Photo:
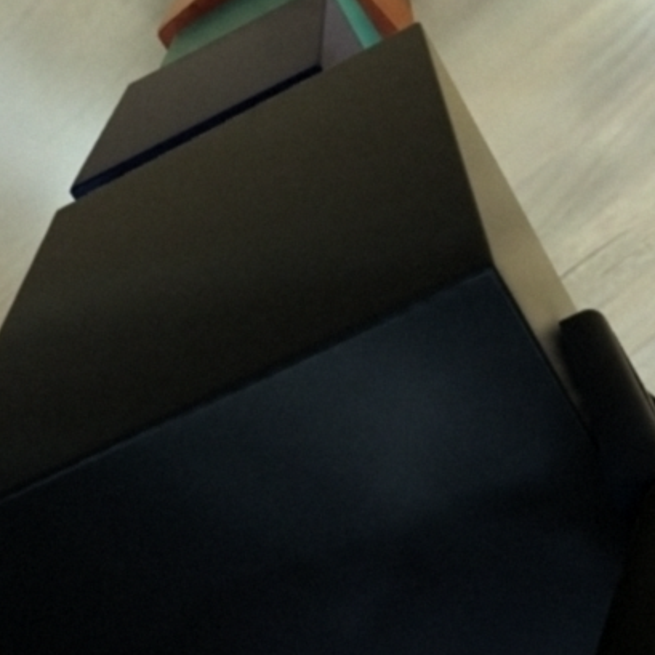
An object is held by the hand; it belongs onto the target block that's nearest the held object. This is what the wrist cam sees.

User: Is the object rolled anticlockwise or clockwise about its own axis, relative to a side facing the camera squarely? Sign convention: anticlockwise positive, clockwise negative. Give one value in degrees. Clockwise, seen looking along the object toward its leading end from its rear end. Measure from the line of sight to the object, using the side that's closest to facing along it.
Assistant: +27
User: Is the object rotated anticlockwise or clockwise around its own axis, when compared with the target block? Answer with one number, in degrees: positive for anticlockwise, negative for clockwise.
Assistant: 0
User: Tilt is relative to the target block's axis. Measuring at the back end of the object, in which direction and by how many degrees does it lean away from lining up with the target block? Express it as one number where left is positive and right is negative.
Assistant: -2°
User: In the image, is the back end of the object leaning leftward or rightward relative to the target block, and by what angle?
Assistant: Rightward, 2°
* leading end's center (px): (332, 274)
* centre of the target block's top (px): (262, 244)
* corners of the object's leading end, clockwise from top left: (54, 209), (419, 19), (592, 336), (260, 485)
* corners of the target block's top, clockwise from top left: (63, 190), (320, 61), (455, 296), (212, 402)
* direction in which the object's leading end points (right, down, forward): [-0.02, -0.37, 0.93]
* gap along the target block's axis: 9 mm
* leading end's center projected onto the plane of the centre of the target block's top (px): (333, 247)
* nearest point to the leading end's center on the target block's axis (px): (258, 271)
